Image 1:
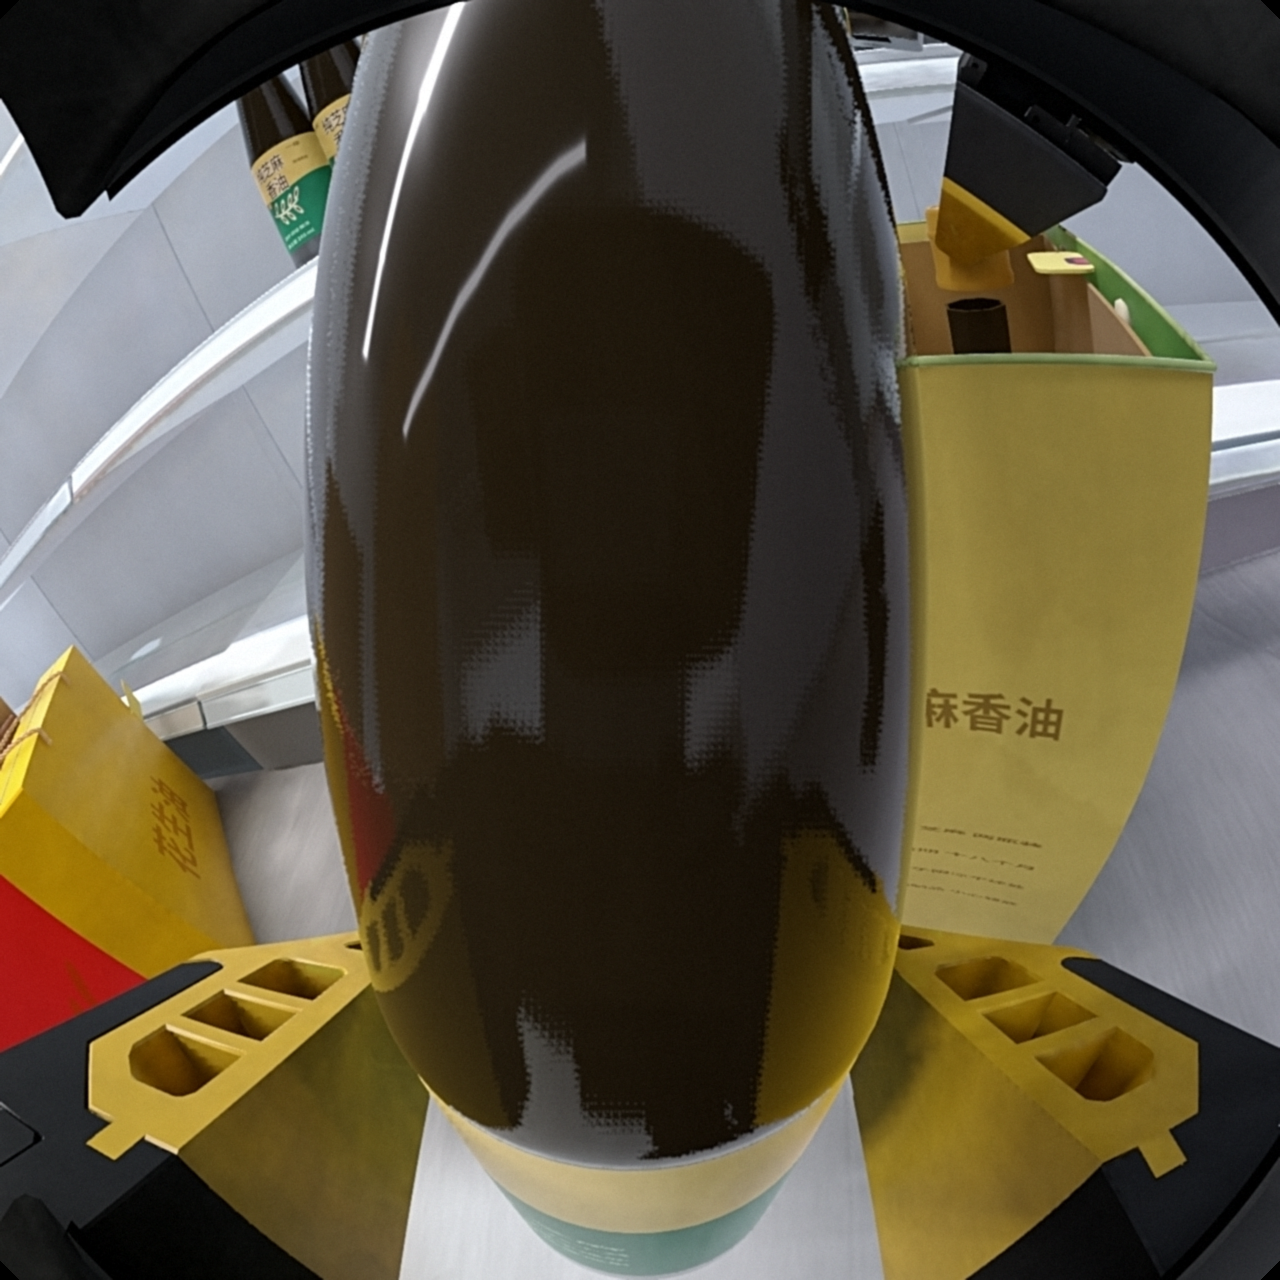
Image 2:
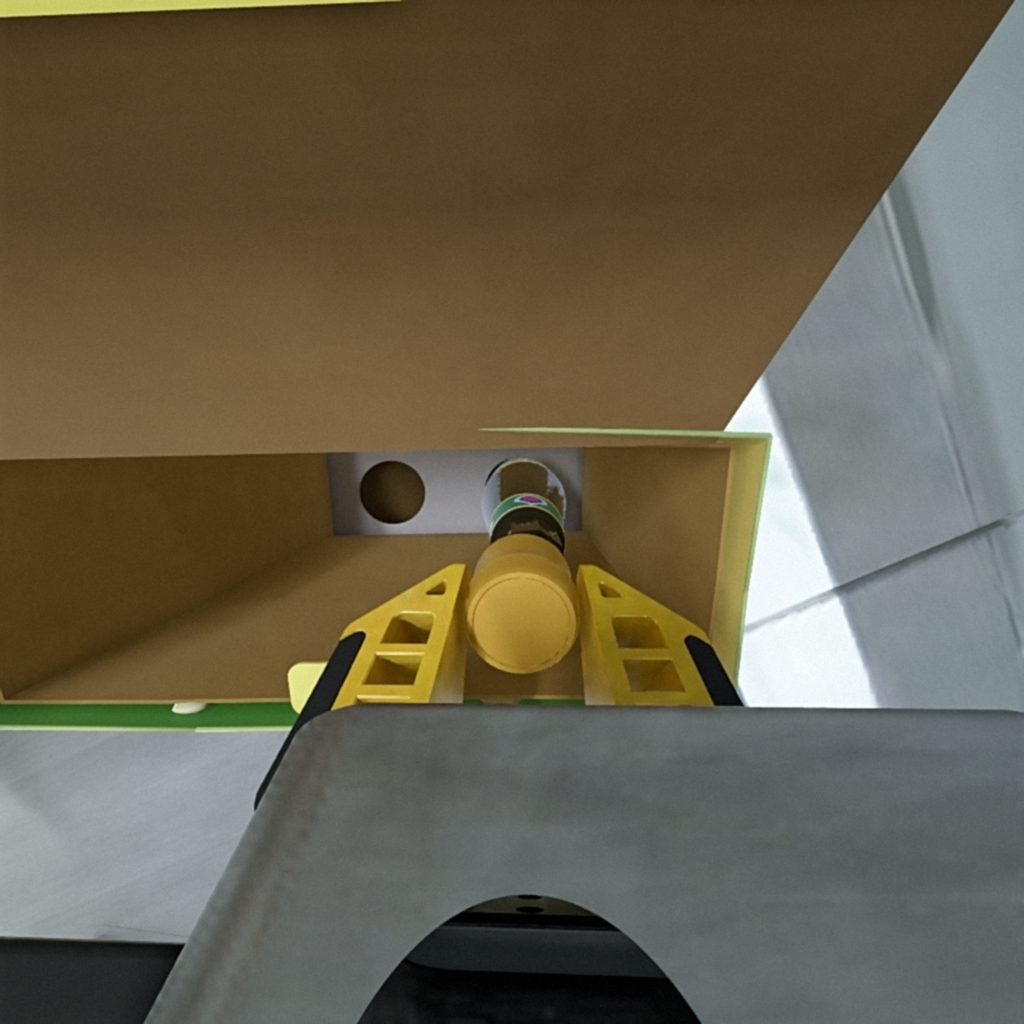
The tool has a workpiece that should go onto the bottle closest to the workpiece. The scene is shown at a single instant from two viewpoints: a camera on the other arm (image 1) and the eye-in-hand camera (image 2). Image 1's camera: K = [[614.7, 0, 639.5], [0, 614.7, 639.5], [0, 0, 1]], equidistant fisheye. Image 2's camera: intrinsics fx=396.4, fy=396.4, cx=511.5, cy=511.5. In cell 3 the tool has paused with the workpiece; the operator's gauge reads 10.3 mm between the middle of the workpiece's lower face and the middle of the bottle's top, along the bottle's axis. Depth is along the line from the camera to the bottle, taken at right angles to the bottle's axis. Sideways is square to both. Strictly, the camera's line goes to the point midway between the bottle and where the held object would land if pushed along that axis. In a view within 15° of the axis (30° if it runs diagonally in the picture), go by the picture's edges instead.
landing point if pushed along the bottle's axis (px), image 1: x=979, y=305
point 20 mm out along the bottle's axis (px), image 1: x=966, y=259
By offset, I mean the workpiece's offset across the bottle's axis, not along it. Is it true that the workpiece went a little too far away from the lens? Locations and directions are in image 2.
Yes
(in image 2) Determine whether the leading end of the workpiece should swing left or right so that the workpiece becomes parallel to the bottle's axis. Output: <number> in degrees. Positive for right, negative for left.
-1
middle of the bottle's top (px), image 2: x=529, y=564
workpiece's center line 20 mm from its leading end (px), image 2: x=521, y=603
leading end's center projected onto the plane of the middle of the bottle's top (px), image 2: x=522, y=570
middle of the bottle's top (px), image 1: x=974, y=304
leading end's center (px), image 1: x=975, y=282
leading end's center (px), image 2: x=522, y=579
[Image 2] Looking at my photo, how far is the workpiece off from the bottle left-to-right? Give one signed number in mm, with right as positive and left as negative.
-3 mm
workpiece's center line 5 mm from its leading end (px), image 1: x=973, y=271
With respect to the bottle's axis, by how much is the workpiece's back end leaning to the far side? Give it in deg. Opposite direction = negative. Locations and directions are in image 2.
1
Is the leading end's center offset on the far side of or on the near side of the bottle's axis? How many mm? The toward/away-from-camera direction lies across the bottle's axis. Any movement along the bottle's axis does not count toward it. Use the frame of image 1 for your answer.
near side, 3 mm
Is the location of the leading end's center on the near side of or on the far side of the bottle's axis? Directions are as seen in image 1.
near side
